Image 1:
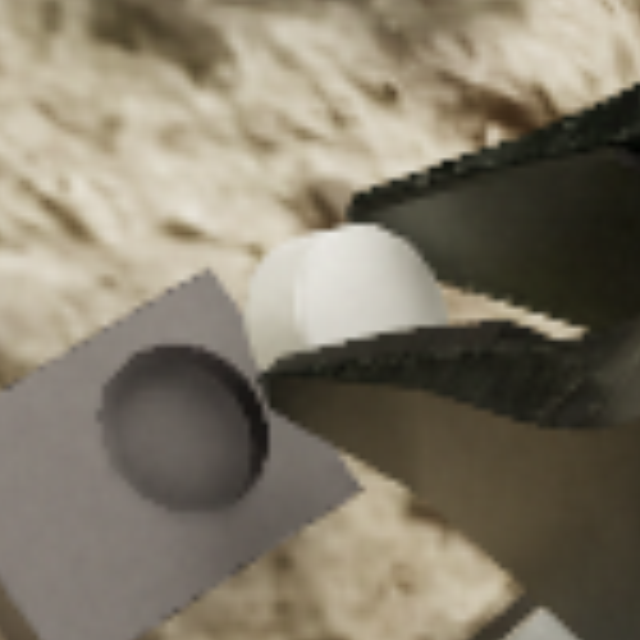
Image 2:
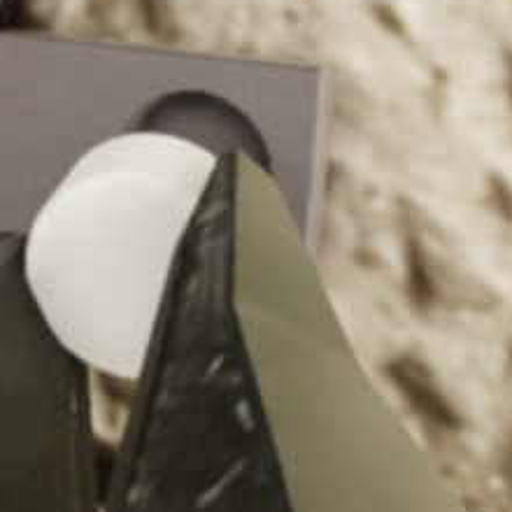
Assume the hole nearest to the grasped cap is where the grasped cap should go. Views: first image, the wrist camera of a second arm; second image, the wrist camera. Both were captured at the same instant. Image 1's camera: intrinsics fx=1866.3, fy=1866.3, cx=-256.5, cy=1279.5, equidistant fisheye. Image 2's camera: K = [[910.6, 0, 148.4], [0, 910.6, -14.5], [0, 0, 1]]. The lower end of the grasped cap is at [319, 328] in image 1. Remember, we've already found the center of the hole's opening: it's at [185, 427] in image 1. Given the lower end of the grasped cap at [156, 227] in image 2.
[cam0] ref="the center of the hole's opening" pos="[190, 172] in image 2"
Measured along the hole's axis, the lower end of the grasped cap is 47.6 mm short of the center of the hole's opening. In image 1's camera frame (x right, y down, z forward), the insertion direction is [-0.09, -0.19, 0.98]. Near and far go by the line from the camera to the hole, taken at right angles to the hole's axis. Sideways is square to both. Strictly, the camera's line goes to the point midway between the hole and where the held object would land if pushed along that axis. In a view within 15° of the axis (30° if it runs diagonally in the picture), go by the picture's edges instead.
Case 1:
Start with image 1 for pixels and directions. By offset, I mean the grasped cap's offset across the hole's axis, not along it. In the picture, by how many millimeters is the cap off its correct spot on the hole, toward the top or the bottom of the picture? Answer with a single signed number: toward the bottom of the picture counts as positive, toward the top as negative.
-5.9 mm
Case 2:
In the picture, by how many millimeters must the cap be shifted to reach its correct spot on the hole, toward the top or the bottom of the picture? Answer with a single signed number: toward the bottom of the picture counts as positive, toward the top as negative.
+5.9 mm
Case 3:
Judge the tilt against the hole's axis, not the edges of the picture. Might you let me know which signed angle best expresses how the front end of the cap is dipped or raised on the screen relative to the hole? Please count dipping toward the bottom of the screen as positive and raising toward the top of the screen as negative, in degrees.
-7°
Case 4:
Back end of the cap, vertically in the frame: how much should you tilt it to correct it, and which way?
7°, up
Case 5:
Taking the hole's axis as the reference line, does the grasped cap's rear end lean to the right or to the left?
right
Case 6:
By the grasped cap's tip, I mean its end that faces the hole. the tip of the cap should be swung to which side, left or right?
right
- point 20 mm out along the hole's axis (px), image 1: [222, 399]
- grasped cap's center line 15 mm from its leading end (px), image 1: [377, 316]
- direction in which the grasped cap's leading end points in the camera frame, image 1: [-0.33, -0.30, 0.90]
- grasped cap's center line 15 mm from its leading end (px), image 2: [131, 281]
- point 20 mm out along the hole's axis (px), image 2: [157, 190]
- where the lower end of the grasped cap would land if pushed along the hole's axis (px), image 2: [235, 176]
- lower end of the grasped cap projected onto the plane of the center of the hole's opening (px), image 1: [221, 401]
